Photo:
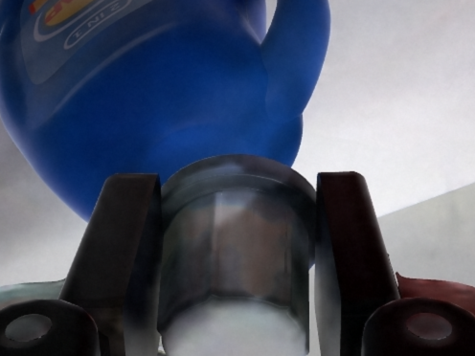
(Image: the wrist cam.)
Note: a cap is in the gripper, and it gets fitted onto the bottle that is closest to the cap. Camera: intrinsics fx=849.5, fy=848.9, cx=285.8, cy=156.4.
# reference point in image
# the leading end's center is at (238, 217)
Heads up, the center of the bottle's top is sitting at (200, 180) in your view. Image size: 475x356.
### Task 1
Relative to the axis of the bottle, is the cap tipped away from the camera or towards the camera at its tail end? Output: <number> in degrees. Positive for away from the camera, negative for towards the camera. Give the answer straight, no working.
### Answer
2
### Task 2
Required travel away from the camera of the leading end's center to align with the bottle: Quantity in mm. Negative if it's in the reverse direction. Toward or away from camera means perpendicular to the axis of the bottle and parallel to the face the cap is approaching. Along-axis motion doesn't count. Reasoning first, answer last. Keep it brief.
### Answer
Leading end at (238, 217), bottle at (200, 180)
Gap along the axis ≈ 24.8 mm
Pushed straight on, it lands at (197, 141)
Its miss has a component of 36.3 px towards the camera
Scale that way ≈ 4.69 px/mm
Offset = 36.3 / 4.69 = 7.7 mm
Answer: 7.7
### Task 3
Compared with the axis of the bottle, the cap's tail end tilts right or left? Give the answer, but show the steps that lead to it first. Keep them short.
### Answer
Leading end at (238, 217)
20 mm back along its center line: (234, 321)
If it were straight, that would be at (281, 299)
The difference has a component of 51.9 px left
At about 7.53 px/mm, that's 51.9 / 7.53 = 6.9 mm
Its tail end leans asin(6.9 / 20) = 20° that way, so its leading end points right
Answer: Left
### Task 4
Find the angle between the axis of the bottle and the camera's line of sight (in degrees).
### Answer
35°
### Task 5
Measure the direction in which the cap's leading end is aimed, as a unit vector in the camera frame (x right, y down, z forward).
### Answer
[-0.02, -0.64, 0.77]
